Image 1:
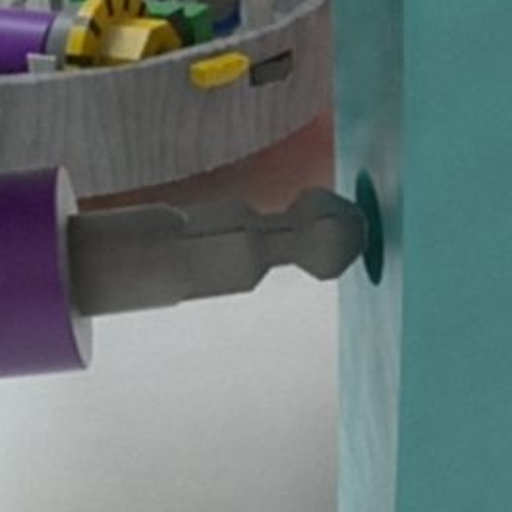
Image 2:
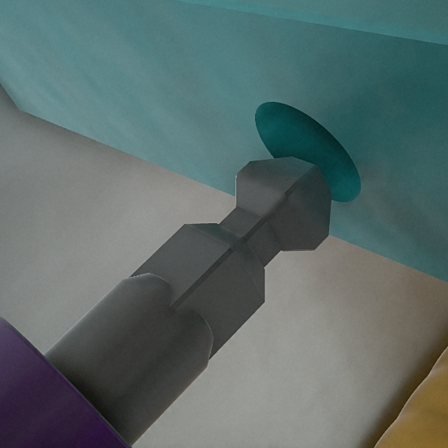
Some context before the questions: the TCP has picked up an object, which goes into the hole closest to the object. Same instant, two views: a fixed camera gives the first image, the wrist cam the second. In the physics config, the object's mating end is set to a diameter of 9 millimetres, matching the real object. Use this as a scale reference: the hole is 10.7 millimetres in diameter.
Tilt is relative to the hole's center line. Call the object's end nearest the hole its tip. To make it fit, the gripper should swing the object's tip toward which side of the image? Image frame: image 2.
Left
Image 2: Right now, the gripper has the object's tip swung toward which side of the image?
Right
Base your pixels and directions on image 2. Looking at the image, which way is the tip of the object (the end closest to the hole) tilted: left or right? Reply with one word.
right
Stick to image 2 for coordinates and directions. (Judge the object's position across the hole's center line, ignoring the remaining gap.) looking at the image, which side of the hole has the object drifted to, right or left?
right
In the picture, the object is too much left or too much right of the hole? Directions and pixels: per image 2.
Too much right
